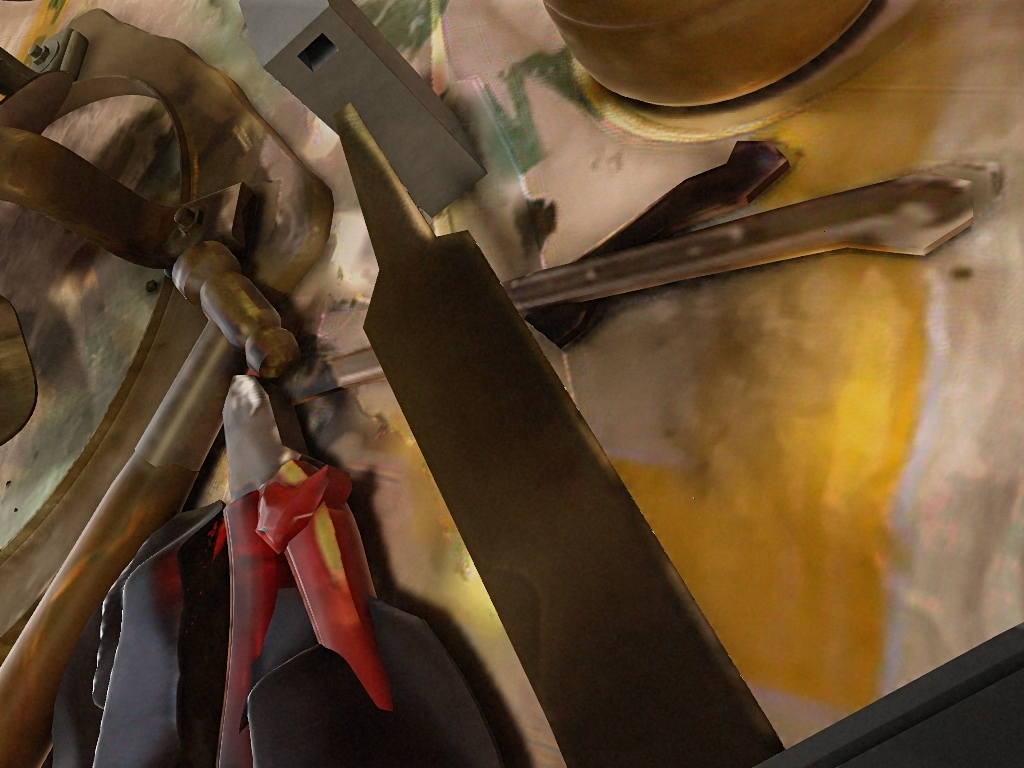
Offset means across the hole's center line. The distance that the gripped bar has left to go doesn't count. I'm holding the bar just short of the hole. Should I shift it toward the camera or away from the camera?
I should shift it toward the camera.

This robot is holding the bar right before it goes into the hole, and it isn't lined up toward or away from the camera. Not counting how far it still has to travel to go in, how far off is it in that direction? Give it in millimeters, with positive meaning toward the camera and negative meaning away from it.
-5 mm

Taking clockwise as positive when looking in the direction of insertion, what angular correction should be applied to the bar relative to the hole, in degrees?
-10.3°
